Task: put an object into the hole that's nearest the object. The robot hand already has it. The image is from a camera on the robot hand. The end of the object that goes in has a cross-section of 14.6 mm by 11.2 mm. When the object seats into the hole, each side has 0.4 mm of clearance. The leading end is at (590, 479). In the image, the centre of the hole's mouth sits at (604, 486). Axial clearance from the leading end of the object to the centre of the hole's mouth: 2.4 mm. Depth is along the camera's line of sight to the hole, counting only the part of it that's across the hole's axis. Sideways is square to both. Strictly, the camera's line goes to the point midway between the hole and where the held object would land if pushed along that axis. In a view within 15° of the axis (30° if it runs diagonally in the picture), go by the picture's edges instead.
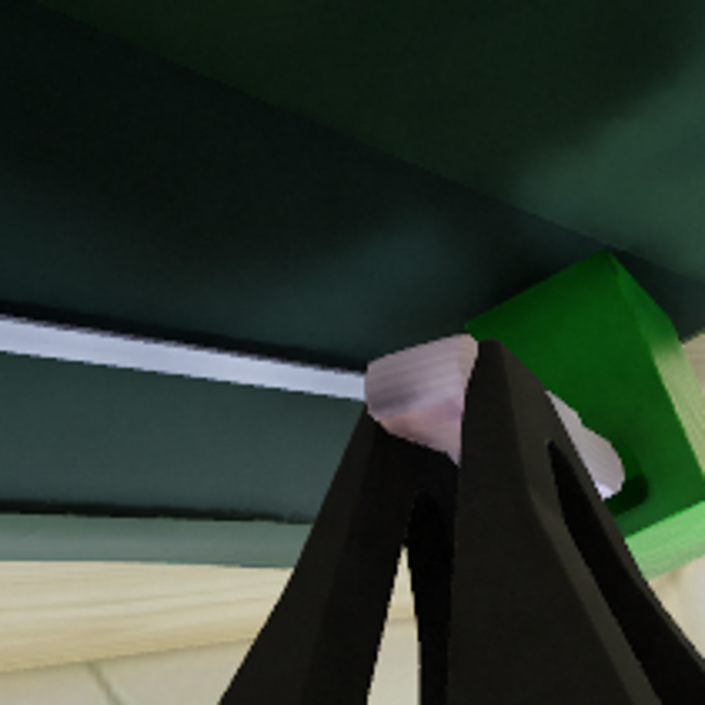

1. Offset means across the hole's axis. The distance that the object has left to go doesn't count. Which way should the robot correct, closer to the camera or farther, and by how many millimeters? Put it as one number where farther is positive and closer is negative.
-2.2 mm
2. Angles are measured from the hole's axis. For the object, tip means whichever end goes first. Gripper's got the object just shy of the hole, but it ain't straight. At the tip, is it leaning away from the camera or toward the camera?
Toward
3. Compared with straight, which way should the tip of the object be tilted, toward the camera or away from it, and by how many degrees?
Away from the camera, 2°
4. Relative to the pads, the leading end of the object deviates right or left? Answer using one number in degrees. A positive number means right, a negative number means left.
-1
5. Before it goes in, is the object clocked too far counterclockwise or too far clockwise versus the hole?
clockwise
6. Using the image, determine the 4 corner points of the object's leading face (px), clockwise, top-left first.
(554, 468), (621, 452), (627, 491), (559, 506)
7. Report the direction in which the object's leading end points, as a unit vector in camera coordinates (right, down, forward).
[0.35, 0.24, 0.91]
